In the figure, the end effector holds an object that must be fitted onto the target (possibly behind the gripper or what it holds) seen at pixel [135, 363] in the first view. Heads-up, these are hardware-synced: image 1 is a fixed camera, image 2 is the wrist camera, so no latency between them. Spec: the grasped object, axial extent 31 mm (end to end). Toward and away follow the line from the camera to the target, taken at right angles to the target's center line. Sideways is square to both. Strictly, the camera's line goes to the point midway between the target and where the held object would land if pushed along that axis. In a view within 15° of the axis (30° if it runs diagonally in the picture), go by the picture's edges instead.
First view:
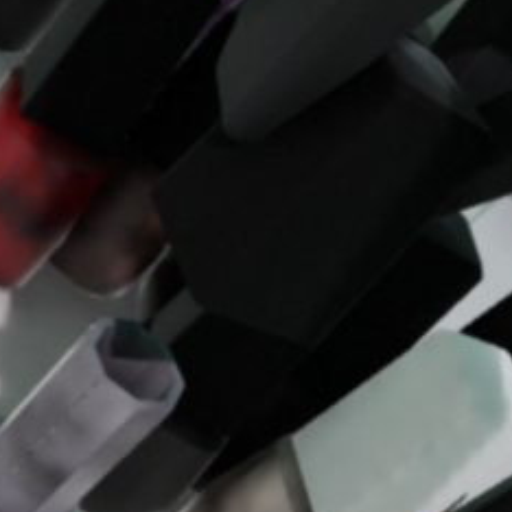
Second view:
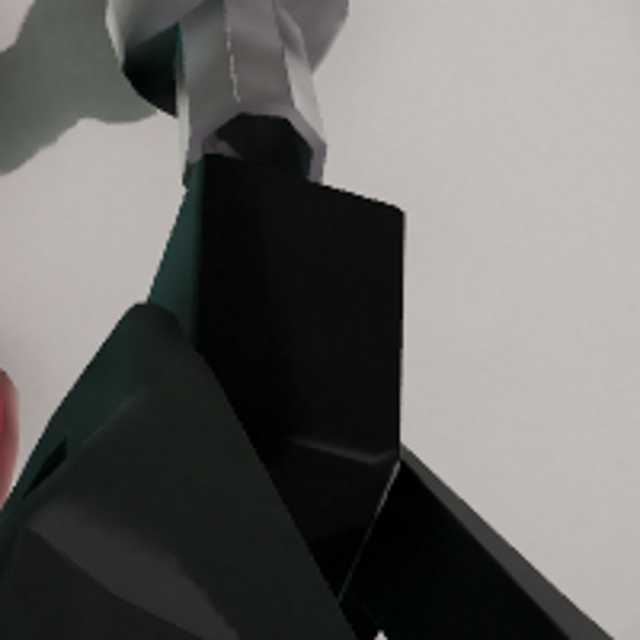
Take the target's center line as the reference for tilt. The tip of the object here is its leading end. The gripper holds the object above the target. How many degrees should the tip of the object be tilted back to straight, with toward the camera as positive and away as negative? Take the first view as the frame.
-6°

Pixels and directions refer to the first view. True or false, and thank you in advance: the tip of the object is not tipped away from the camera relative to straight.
True

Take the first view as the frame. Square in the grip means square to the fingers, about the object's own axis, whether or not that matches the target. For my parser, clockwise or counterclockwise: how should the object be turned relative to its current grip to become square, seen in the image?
clockwise
